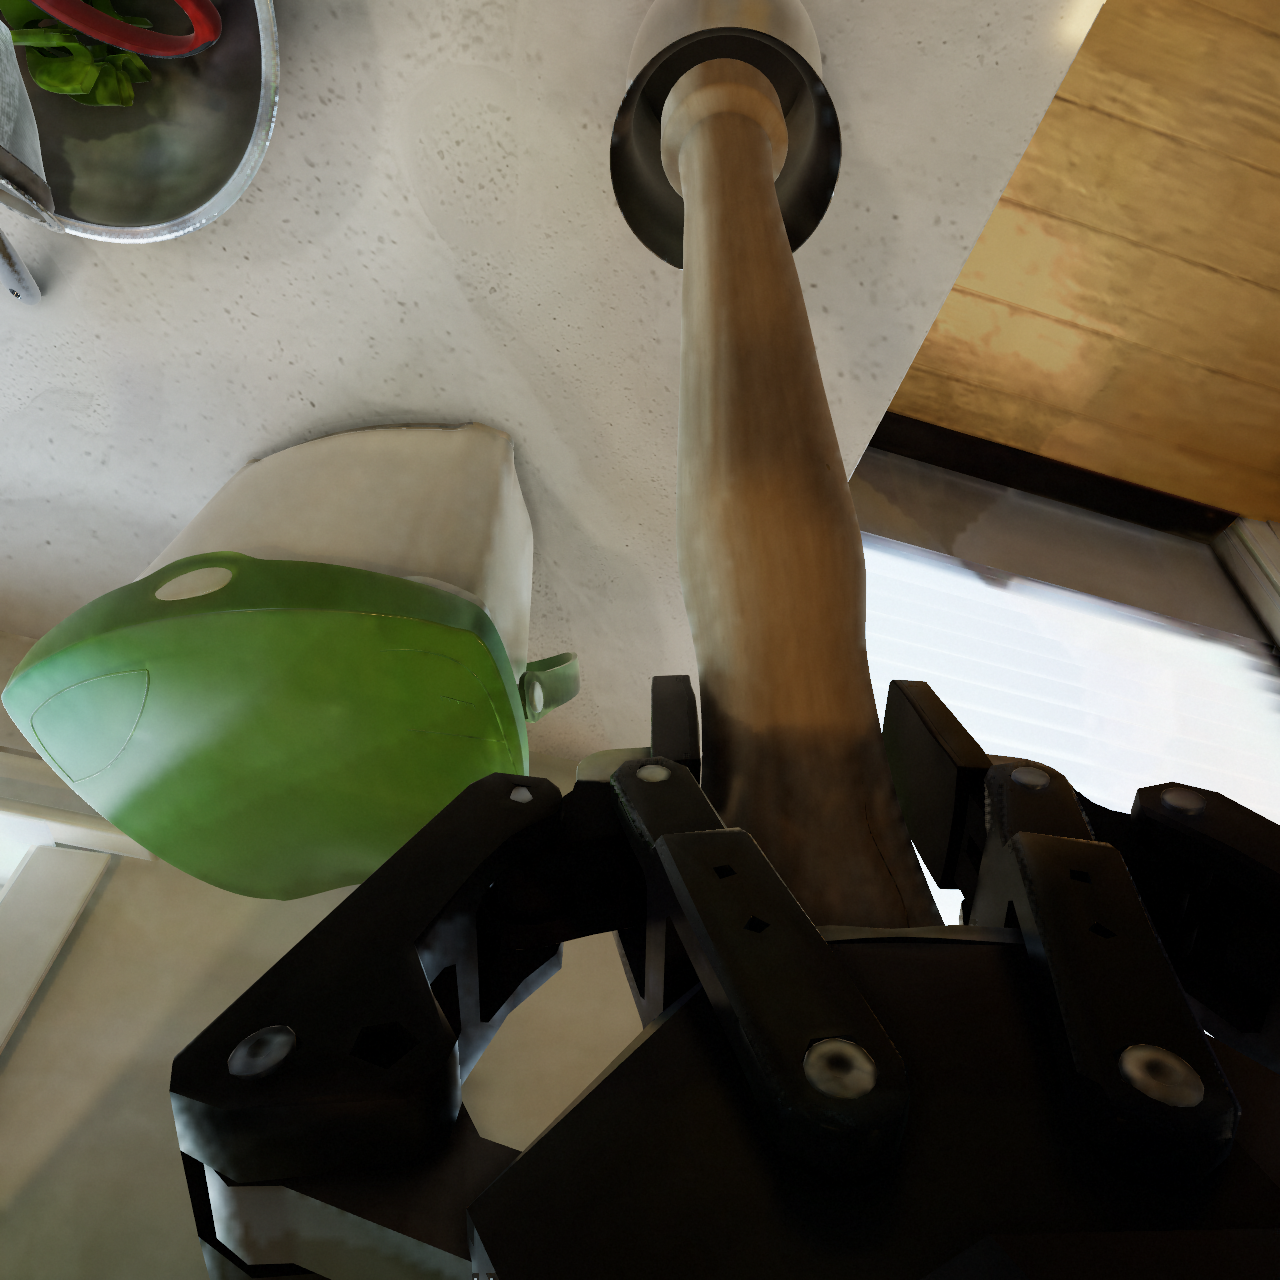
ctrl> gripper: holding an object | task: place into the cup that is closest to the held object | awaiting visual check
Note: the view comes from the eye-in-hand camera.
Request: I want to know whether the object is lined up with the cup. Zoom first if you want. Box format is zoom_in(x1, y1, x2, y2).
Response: zoom_in(430, 0, 1040, 610)
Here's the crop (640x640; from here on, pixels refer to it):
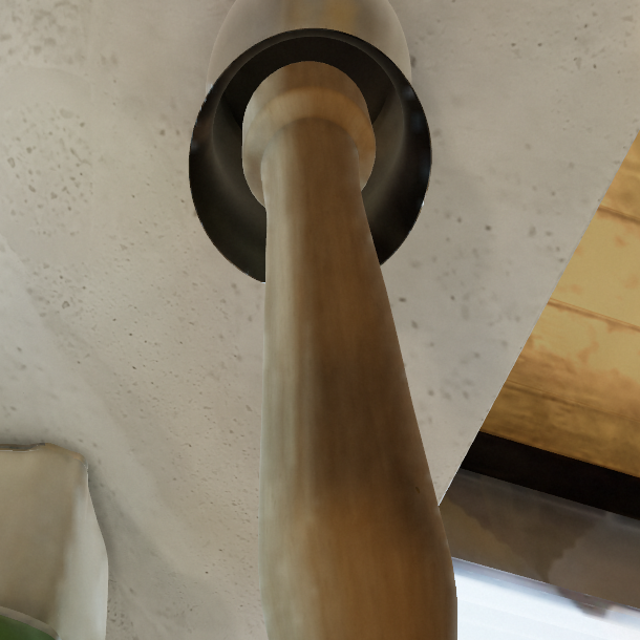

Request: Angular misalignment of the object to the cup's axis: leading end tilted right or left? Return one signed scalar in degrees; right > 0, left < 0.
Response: -4

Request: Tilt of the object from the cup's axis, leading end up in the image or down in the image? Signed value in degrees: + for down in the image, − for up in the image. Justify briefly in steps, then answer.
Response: Leading end at [304, 128]
50 mm back along its center line: [313, 214]
If it were straight, that would be at [304, 176]
The difference has a component of 39.0 px down in the image
At about 3.86 px/mm, that's 39.0 / 3.86 = 10.1 mm
Its rear end leans asin(10.1 / 50) = 12° that way, so its leading end points up in the image
=> -12

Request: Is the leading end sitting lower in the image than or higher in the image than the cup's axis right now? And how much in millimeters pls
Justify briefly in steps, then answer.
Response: Leading end at [304, 128], cup at [309, 170]
Gap along the axis ≈ 10.2 mm
Pushed straight in, it lands at [304, 119]
Its miss has a component of 51.1 px up in the image
Scale that way ≈ 3.41 px/mm
Offset = 51.1 / 3.41 = 15.0 mm
=> higher, 15.0 mm

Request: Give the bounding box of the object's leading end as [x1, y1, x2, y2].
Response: [243, 59, 367, 189]

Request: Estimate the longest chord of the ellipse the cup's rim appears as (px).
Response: 256 px

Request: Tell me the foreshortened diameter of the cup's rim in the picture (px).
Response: 234 px

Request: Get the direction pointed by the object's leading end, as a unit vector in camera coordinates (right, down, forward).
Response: [0.00, -0.82, 0.57]

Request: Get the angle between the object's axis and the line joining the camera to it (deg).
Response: 25°
